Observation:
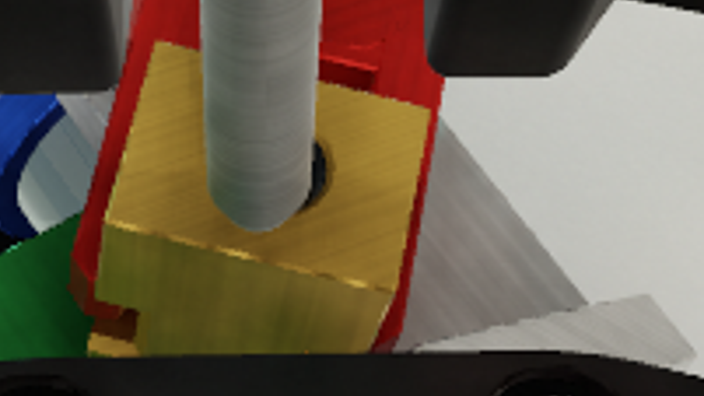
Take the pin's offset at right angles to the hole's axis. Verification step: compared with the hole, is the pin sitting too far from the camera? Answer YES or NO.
NO
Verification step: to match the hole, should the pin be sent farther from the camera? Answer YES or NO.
YES
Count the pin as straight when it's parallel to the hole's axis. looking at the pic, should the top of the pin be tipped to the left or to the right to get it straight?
right
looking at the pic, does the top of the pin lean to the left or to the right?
left
